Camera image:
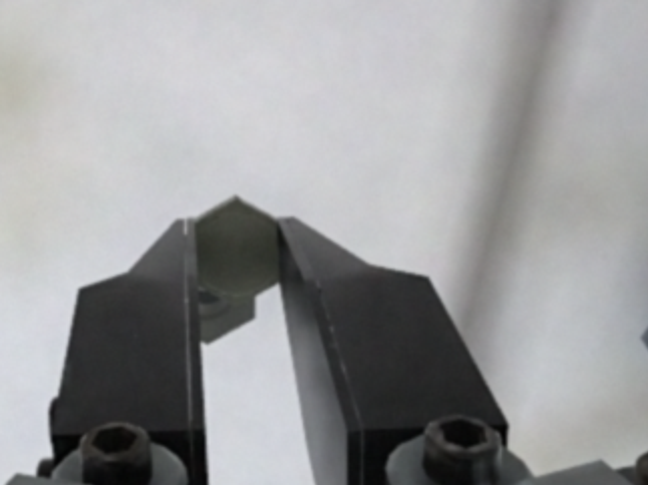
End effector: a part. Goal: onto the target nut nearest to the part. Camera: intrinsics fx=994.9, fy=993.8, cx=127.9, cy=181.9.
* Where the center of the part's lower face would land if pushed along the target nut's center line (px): (233, 242)
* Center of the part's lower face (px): (234, 247)
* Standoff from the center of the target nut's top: 0.003 m
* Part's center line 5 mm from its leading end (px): (236, 255)
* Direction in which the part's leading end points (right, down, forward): [0.05, -0.15, 0.99]
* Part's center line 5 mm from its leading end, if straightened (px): (236, 255)

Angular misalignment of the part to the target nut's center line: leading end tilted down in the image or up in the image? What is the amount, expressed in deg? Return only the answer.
0°

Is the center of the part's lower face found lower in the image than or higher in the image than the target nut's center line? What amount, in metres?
Higher, 0.007 m
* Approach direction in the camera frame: [0.05, -0.15, 0.99]
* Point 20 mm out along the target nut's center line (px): (211, 335)
